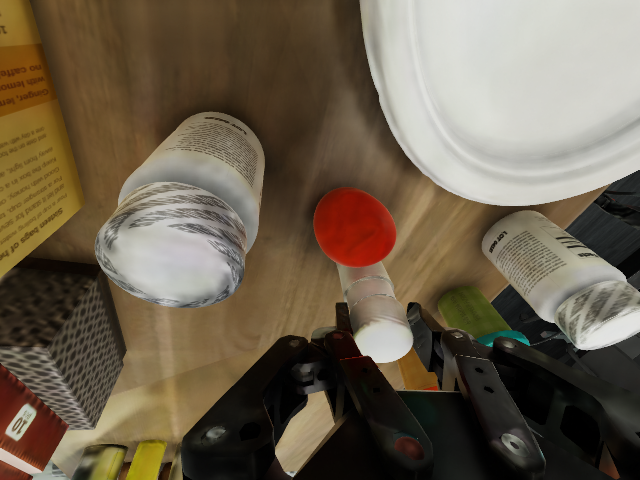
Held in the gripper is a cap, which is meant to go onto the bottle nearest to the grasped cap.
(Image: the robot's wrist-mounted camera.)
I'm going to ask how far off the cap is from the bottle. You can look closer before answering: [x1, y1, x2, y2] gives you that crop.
[300, 240, 420, 360]
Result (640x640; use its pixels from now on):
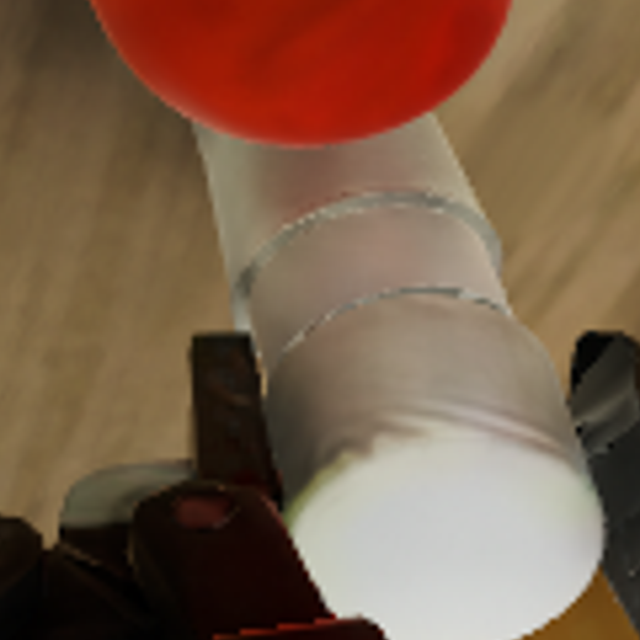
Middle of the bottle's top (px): (395, 373)
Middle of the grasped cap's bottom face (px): (408, 408)
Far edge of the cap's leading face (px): (439, 508)
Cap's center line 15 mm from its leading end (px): (434, 517)
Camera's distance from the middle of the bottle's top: 17.3 cm
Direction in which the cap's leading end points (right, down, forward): [0.01, -0.49, 0.87]
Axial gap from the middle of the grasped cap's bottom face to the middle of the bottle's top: 6 mm
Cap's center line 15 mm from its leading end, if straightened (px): (448, 531)
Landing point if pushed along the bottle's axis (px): (394, 364)
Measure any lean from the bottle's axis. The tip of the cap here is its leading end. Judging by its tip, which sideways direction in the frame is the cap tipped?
Right
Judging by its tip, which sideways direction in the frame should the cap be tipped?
Left
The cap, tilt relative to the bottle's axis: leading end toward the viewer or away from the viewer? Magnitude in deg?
11.1° away
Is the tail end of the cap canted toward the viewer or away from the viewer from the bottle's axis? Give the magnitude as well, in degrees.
11.1° toward
